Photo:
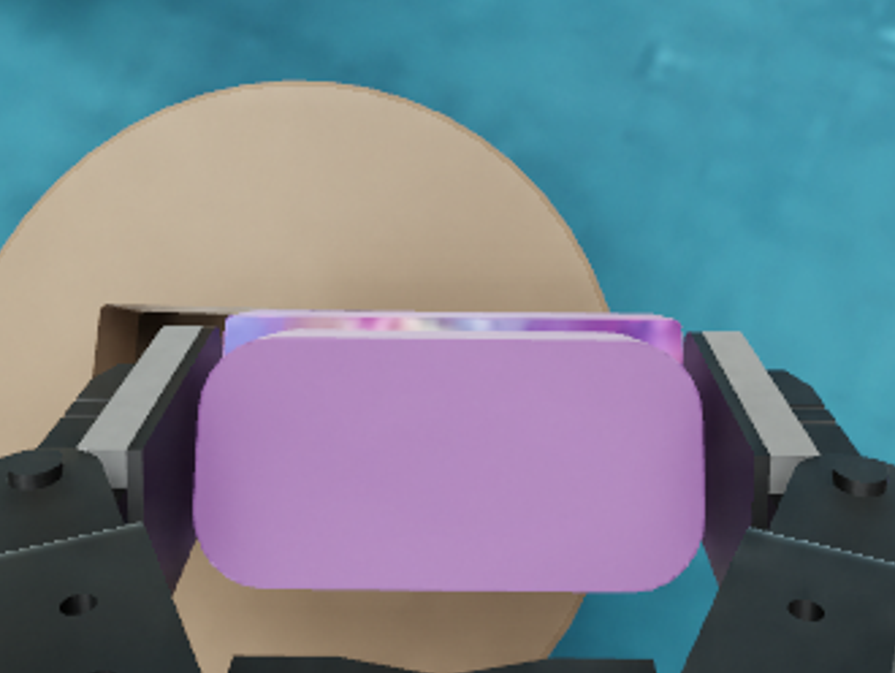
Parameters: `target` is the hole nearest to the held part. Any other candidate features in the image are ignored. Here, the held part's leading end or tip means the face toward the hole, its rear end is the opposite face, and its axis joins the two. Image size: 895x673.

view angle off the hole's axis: 9°
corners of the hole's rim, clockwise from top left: [100, 303], [483, 313], [479, 524], [77, 514]
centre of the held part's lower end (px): [453, 420]
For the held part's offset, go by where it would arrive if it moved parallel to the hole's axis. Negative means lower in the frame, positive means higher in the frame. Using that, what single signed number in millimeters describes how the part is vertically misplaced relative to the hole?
-0.8 mm
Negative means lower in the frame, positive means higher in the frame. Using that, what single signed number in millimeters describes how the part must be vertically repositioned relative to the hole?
+0.8 mm
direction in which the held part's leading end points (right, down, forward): [0.00, 0.19, 0.98]
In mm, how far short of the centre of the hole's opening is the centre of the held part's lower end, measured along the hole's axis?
Can't tell exactly when looking along the axis: probably 1 to 21 mm. A side view would settle it.
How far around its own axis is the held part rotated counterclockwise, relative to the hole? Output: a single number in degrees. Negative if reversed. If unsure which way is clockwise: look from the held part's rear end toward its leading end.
1
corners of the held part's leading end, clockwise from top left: [248, 310], [660, 314], [664, 534], [238, 529]
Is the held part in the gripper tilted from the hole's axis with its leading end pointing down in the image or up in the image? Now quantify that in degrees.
up, 5°
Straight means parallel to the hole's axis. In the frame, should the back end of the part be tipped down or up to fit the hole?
up
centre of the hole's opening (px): [285, 411]
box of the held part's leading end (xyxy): [238, 310, 664, 534]
